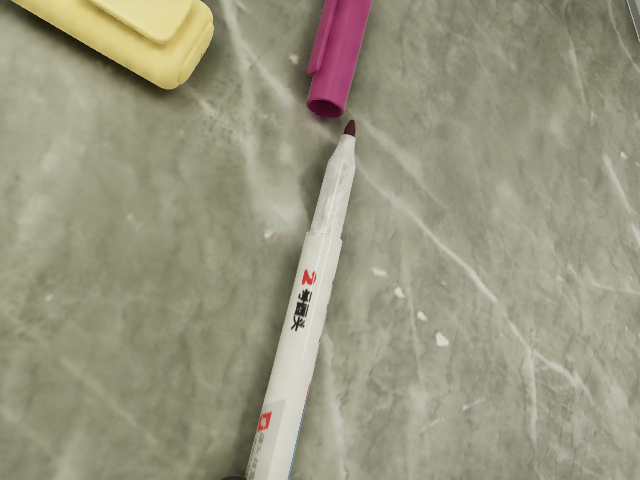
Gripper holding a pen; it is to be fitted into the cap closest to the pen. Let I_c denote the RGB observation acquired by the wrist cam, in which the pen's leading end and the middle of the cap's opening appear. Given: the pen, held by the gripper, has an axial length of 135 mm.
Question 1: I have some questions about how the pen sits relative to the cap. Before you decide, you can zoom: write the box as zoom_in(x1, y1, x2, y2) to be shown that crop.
zoom_in(270, 80, 410, 220)
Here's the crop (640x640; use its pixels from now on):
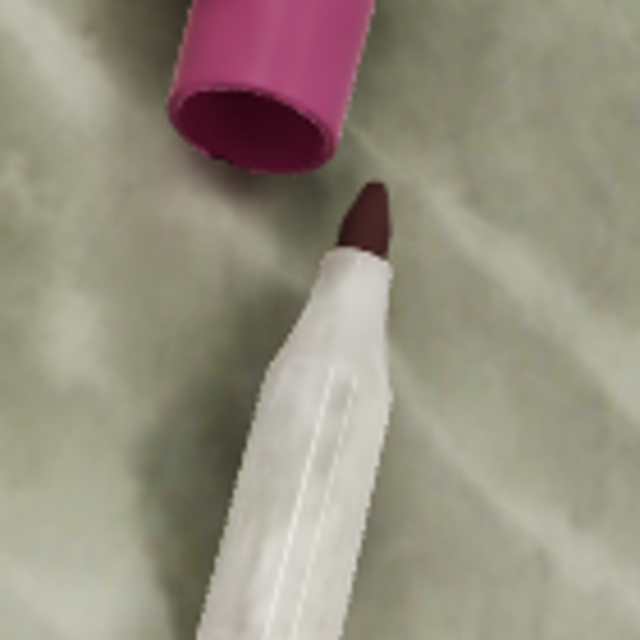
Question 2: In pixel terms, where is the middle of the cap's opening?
(251, 131)
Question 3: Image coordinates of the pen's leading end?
(377, 182)
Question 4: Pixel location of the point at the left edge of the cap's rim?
(176, 112)
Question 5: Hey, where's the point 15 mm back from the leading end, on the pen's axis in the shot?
(324, 404)
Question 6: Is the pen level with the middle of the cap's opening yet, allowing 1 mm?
yes
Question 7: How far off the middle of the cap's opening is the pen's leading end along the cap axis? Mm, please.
0.4 mm
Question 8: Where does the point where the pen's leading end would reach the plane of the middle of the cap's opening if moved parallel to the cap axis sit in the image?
(378, 177)
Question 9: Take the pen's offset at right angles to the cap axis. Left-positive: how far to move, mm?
8.4 mm
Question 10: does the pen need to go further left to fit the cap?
yes
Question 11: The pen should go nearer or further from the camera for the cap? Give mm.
Nearer, 1.7 mm.
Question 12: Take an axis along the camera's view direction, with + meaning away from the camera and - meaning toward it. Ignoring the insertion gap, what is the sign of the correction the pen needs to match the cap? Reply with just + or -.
-
